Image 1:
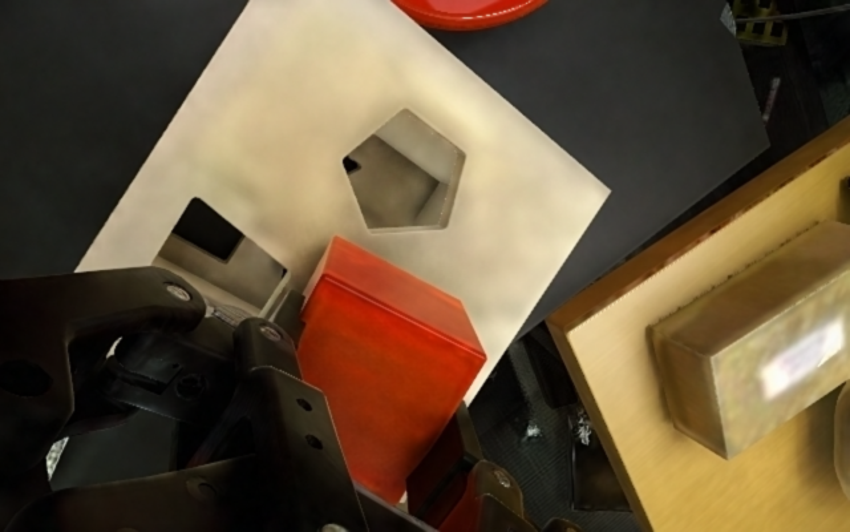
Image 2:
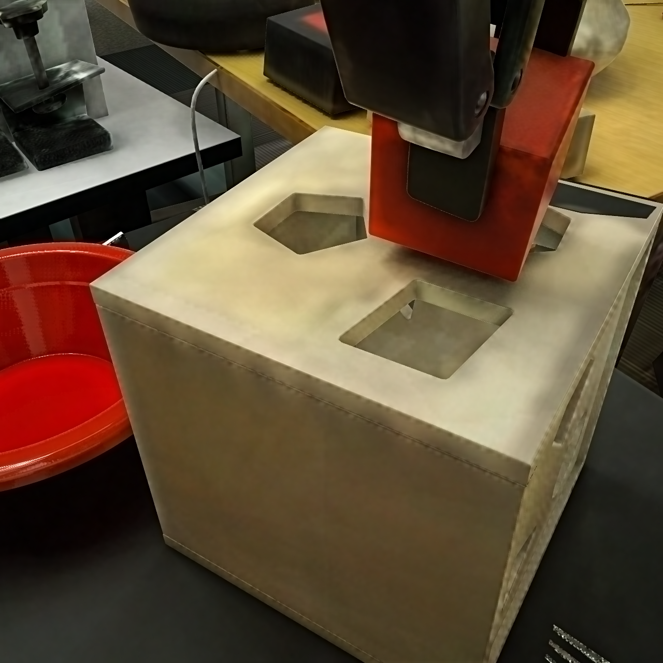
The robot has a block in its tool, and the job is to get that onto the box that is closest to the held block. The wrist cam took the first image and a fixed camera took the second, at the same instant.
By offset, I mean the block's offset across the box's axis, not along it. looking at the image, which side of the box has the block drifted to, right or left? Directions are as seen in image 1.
left
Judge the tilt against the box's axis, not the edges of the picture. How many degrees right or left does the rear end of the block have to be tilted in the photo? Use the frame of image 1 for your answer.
15.0° right.
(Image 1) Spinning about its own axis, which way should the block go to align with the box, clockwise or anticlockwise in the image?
It should go clockwise.
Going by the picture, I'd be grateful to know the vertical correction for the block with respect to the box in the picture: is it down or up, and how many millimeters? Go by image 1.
Up, 21.2 mm
